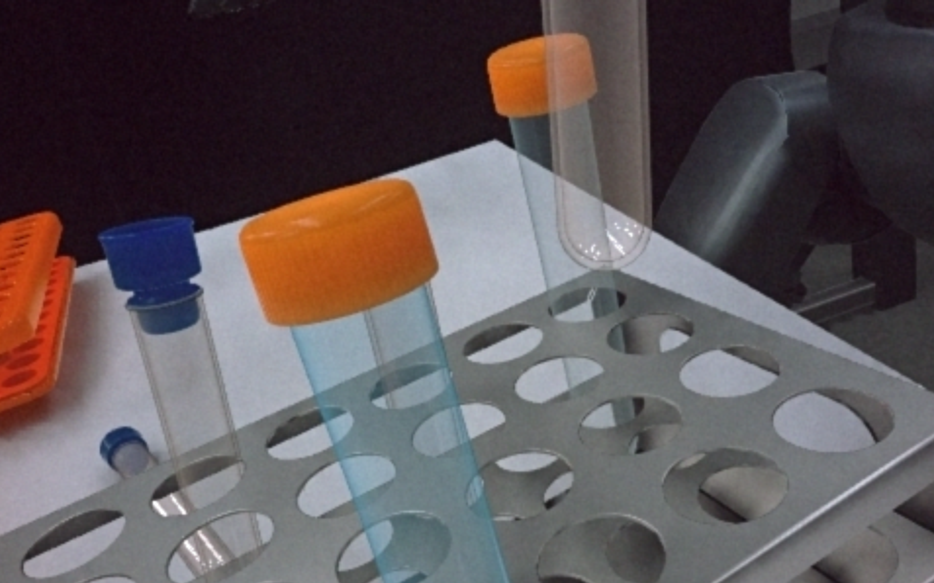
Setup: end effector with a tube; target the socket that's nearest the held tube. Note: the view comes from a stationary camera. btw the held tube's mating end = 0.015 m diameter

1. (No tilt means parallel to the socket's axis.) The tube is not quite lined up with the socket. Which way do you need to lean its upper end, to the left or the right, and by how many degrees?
To the left, 6°

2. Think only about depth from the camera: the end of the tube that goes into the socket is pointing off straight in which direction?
Toward the camera

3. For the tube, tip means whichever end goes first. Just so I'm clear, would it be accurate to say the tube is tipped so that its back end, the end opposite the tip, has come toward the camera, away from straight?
No

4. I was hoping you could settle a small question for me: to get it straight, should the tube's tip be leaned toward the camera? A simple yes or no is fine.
No
